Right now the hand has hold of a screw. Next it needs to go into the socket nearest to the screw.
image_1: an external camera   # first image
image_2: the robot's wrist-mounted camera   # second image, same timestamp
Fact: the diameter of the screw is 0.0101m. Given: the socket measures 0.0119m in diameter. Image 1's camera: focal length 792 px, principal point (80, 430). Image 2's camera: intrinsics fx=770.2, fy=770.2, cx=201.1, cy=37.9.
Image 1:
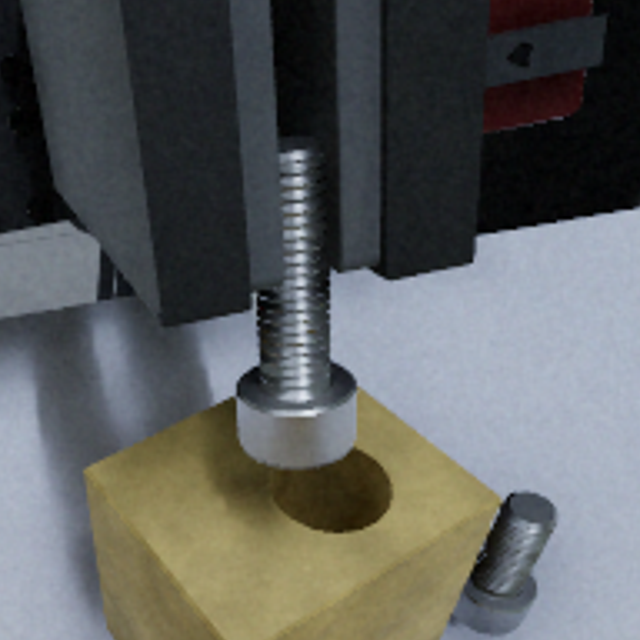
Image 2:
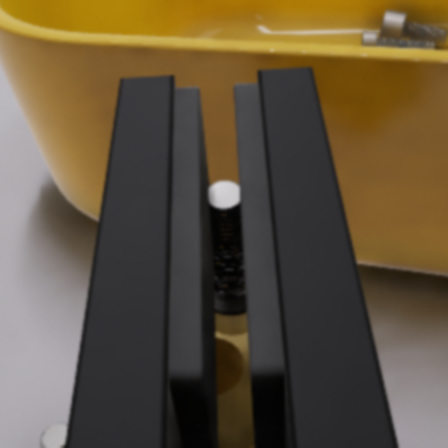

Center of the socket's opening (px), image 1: (329, 484)
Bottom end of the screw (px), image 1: (296, 440)
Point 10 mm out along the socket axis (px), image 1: (343, 414)
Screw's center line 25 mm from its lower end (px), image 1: (289, 157)
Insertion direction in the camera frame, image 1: [0.10, 0.69, 0.72]
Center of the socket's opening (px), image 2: (206, 366)
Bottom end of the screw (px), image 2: (233, 307)
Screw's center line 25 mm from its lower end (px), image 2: (224, 199)
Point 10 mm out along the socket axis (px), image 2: (200, 316)
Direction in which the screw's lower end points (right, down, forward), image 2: [0.07, 0.79, 0.61]
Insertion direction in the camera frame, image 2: [0.10, 0.91, 0.39]
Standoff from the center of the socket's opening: 9.8 mm
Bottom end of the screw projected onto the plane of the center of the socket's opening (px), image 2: (238, 355)
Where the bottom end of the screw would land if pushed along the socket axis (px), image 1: (287, 508)

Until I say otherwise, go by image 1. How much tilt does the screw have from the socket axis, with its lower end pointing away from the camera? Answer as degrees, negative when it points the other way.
-12

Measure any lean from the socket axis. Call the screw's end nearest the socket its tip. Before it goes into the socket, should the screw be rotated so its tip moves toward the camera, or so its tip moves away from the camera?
It should be rotated so its tip moves away from the camera.

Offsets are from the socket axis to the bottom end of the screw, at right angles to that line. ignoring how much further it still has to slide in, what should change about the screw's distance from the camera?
make it farther

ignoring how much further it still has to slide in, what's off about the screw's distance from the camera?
it's too close

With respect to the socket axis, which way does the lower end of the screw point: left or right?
Right
